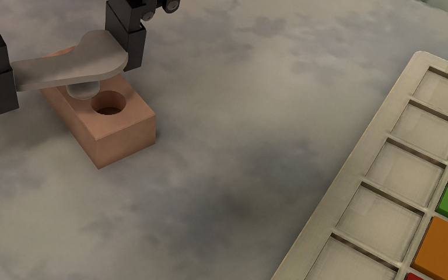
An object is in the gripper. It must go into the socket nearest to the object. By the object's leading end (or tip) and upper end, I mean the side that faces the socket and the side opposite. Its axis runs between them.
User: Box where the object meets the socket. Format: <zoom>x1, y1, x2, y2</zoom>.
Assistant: <zoom>20, 40, 160, 180</zoom>
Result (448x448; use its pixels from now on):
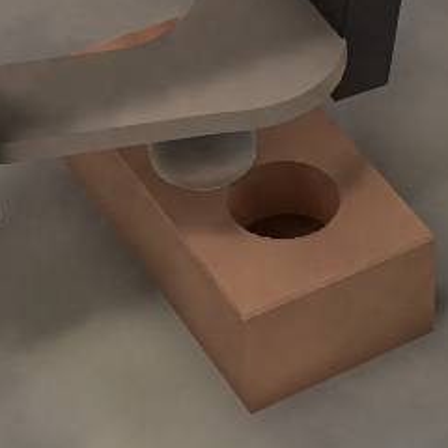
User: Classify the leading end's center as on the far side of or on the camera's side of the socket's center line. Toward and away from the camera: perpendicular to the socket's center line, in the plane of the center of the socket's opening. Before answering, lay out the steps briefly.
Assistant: Leading end at (205, 167), socket at (284, 199)
Gap along the axis ≈ 8.9 mm
Pushed straight in, it lands at (210, 220)
Its miss has a component of 17.0 px towards the camera
Scale that way ≈ 5.66 px/mm
Offset = 17.0 / 5.66 = 3.0 mm
So: Camera's side
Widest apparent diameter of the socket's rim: 114 px
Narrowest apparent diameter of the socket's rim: 78 px
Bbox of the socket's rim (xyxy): [226, 160, 340, 239]
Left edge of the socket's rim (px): (226, 202)
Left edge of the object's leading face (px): (159, 171)
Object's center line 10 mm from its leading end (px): (197, 104)
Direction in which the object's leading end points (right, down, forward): [-0.08, 0.68, 0.73]
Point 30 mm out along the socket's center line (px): (272, 8)
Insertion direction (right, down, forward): [-0.10, 0.67, 0.73]
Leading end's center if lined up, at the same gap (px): (280, 146)
